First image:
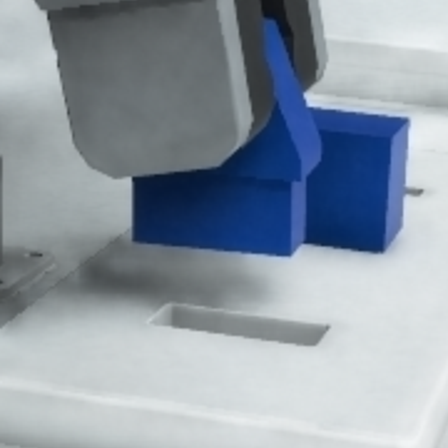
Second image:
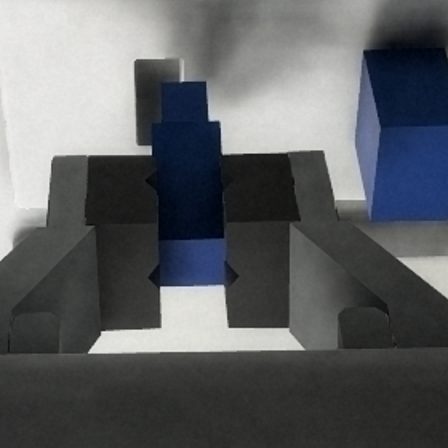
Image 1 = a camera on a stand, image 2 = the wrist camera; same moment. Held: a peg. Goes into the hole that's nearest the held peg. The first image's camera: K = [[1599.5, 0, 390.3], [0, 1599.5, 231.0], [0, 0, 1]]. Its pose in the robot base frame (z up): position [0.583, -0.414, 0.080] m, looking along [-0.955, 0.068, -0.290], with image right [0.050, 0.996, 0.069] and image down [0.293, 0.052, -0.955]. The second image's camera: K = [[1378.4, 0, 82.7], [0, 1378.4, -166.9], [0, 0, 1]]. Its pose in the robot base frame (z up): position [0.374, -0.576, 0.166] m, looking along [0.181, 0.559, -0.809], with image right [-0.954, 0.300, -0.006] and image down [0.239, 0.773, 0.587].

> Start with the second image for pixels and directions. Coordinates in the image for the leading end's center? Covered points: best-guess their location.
(185, 126)
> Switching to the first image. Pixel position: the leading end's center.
(219, 241)
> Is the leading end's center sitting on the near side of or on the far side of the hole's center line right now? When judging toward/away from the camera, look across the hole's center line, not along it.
Far side
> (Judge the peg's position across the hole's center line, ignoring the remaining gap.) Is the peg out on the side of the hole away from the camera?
Yes
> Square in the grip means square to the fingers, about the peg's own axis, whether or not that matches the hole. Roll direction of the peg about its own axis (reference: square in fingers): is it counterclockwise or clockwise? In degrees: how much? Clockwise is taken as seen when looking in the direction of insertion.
Counterclockwise, 0.8°
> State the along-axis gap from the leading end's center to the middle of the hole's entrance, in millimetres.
8.3 mm
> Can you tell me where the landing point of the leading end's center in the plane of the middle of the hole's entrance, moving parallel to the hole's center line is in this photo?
(216, 308)
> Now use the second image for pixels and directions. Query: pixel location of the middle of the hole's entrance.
(159, 103)
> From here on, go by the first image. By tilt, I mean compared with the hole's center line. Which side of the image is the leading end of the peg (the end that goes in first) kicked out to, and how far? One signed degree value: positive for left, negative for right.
-1.8°
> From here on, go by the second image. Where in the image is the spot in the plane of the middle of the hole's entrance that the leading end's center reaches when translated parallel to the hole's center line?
(182, 85)
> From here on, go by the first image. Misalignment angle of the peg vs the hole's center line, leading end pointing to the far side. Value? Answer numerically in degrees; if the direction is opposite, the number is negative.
0.4
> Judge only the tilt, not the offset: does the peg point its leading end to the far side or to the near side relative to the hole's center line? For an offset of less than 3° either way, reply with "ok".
ok
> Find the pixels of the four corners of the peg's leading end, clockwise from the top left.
(132, 242), (151, 225), (304, 239), (290, 257)
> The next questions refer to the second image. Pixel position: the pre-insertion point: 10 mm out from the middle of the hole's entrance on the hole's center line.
(162, 152)
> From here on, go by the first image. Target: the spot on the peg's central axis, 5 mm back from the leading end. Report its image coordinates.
(219, 199)
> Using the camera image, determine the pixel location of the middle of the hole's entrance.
(239, 323)
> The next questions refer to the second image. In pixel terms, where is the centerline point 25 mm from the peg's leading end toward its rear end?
(191, 262)
